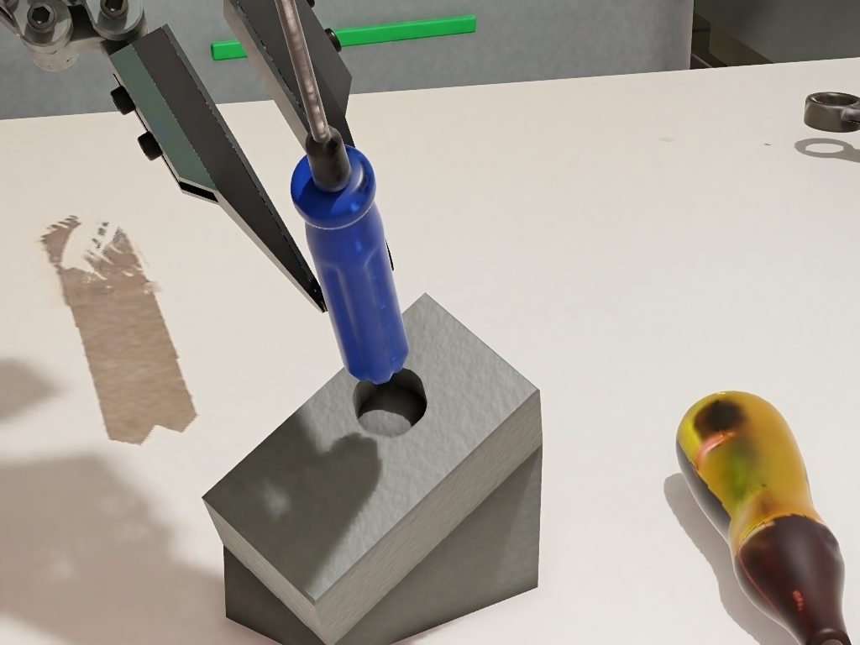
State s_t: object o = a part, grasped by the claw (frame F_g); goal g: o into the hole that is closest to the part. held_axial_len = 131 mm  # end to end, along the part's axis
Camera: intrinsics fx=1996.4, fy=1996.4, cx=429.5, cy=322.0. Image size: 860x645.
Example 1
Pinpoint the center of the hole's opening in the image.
[389, 400]
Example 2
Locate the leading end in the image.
[378, 362]
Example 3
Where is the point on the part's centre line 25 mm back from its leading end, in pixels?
[361, 298]
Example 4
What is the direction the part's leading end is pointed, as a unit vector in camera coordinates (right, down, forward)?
[0.10, 0.50, 0.86]
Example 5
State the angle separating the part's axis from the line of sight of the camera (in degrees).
29.9
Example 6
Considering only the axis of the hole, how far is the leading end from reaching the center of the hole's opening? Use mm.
19.6 mm
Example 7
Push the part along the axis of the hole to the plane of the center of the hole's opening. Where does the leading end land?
[387, 403]
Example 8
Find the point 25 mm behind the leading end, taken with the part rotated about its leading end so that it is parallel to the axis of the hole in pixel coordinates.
[365, 303]
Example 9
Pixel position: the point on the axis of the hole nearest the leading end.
[380, 359]
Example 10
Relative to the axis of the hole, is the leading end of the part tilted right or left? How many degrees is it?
1.2 degrees right
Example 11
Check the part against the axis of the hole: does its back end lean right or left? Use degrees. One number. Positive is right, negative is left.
-1.2
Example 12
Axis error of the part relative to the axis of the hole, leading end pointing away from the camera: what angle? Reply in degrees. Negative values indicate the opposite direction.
-3.1
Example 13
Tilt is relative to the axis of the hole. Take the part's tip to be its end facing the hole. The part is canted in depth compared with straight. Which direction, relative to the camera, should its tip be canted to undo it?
Away from the camera
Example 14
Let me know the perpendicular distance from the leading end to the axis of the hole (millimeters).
0.8
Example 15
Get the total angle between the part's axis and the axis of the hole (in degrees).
3.3
